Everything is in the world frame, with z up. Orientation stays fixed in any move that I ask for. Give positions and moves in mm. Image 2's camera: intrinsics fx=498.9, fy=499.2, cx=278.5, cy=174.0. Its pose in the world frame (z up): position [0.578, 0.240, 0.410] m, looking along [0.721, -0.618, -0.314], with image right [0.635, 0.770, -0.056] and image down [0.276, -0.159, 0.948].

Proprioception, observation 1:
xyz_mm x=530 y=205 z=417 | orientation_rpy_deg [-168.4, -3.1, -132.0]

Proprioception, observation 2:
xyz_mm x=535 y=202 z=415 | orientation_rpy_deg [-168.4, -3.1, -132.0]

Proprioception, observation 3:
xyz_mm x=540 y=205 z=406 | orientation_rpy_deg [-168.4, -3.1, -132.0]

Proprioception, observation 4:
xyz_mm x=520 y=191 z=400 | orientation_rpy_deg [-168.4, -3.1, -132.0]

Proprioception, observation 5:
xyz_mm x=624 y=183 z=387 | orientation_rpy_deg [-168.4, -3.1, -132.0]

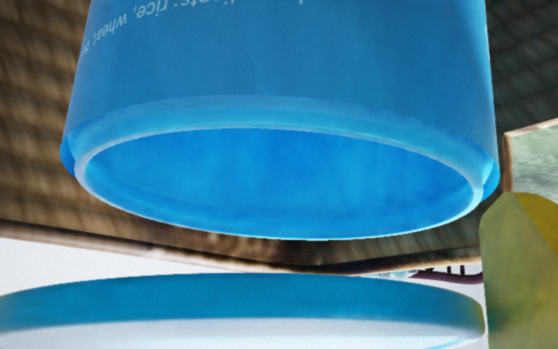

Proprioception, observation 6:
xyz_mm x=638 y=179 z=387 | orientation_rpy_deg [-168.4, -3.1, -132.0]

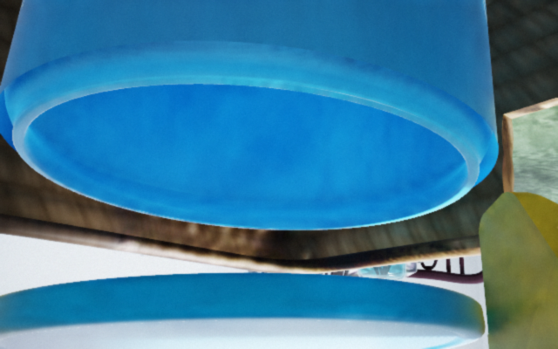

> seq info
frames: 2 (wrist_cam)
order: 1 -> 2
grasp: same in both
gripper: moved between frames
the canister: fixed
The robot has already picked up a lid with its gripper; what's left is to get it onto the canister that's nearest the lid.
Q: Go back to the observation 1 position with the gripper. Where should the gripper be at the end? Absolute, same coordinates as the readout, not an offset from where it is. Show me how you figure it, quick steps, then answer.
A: Now at x=638 y=179 z=387
Move by x=-108 y=26 z=30
x: 638 - 108 = 530
y: 179 + 26 = 205
z: 387 + 30 = 417
So: x=530 y=205 z=417
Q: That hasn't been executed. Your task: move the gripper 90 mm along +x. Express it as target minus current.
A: x=90 y=0 z=0
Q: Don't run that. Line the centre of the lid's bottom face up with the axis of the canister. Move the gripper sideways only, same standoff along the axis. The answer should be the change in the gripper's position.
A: x=-10 y=10 z=0
